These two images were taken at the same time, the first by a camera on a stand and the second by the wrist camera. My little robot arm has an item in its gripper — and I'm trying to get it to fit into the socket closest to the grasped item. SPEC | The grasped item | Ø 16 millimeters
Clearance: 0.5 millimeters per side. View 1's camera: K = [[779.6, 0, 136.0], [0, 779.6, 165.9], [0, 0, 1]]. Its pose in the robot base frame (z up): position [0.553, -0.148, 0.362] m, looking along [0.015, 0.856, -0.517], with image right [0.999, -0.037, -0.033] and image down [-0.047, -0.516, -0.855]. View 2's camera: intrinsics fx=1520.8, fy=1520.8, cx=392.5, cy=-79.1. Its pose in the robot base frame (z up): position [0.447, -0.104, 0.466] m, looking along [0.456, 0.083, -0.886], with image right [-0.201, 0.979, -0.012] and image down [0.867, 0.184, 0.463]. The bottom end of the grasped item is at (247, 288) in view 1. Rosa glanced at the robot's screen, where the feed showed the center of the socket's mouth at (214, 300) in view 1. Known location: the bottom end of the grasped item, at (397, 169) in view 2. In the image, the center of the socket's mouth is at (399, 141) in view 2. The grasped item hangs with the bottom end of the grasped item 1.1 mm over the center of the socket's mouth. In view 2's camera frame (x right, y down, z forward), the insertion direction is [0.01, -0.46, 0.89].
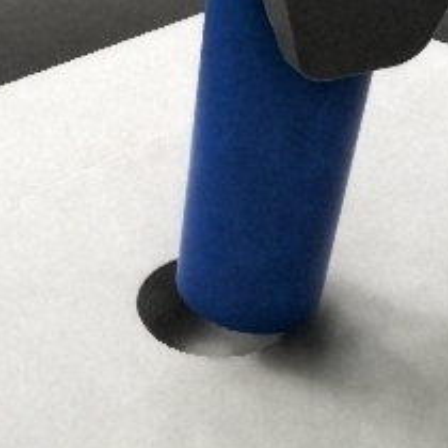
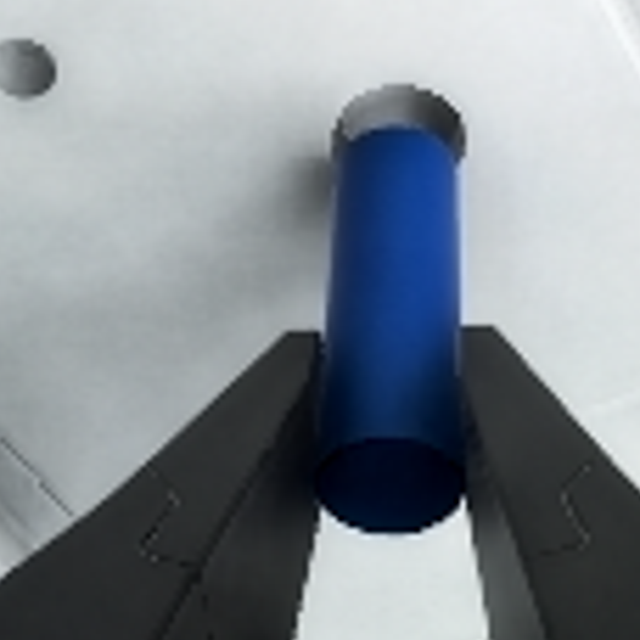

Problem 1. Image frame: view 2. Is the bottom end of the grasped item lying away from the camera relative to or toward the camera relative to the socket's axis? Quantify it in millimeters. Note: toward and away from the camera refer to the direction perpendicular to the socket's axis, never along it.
away, 4 mm

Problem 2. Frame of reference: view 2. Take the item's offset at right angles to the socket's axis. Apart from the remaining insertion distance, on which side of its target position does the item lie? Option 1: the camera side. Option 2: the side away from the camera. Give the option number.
2

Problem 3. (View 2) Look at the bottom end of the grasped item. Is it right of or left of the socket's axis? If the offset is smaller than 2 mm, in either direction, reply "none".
none

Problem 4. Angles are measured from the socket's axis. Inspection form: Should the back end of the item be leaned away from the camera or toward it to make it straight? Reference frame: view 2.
The back end should be leaned 5° toward the camera.

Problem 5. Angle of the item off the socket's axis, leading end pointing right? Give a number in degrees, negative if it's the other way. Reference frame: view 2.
0

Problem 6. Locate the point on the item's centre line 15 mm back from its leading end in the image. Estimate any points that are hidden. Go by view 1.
(266, 173)

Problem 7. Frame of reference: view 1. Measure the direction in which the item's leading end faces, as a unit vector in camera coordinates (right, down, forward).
[-0.06, 0.86, 0.50]

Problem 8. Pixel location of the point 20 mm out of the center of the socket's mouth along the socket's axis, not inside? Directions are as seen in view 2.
(397, 241)

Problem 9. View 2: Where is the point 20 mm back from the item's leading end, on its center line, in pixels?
(394, 283)

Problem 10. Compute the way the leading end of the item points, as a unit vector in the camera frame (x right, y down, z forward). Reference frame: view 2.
[0.02, -0.54, 0.84]

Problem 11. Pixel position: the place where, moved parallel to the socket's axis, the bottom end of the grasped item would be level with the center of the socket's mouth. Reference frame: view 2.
(397, 164)

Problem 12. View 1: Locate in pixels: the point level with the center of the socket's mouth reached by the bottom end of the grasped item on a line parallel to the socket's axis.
(246, 295)

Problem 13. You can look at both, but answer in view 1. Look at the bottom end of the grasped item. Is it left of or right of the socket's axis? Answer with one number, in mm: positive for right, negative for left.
4

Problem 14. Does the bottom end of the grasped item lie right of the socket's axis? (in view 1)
yes

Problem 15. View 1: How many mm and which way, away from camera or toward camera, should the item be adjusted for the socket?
1 mm toward the camera.

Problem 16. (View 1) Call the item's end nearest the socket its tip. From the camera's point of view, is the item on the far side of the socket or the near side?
The far side
